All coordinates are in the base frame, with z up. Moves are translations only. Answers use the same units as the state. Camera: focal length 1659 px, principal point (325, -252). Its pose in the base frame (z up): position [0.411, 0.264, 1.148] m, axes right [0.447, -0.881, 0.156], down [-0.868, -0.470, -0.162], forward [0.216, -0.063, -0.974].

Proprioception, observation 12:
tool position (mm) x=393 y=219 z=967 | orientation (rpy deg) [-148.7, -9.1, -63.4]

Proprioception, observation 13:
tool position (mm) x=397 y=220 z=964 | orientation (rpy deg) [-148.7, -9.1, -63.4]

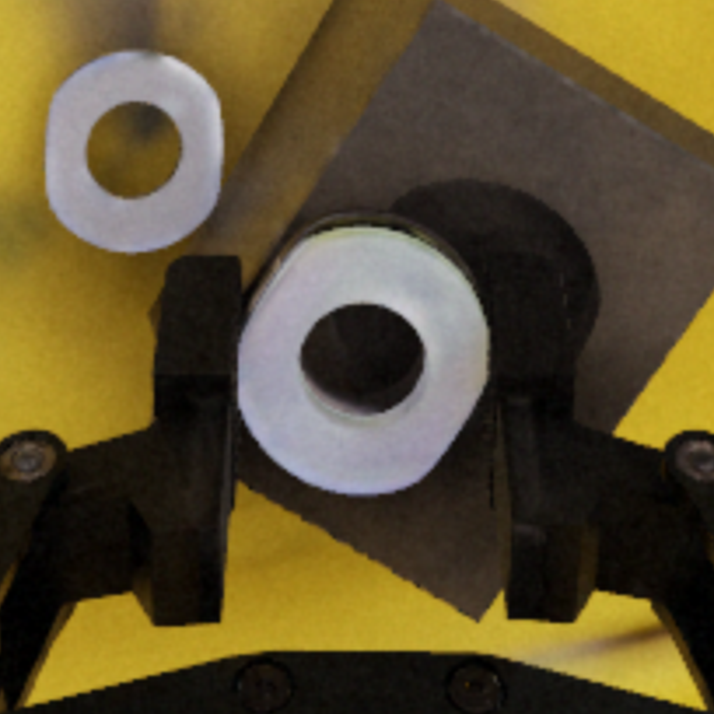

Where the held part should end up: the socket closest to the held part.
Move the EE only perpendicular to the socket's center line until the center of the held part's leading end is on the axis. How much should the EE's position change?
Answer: x=6 y=-10 z=2
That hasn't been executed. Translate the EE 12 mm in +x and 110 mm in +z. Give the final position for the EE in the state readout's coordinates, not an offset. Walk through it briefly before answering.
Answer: Now at x=397 y=220 z=964
Move by x=12 y=0 z=110
x: 397 + 12 = 409
y: 220 + 0 = 220
z: 964 + 110 = 1074
Answer: x=409 y=220 z=1074
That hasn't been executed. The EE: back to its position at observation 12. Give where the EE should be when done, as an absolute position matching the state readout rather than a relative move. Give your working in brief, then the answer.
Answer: Now at x=397 y=220 z=964
Move by x=-4 y=-1 z=3
x: 397 - 4 = 393
y: 220 - 1 = 219
z: 964 + 3 = 967
Answer: x=393 y=219 z=967
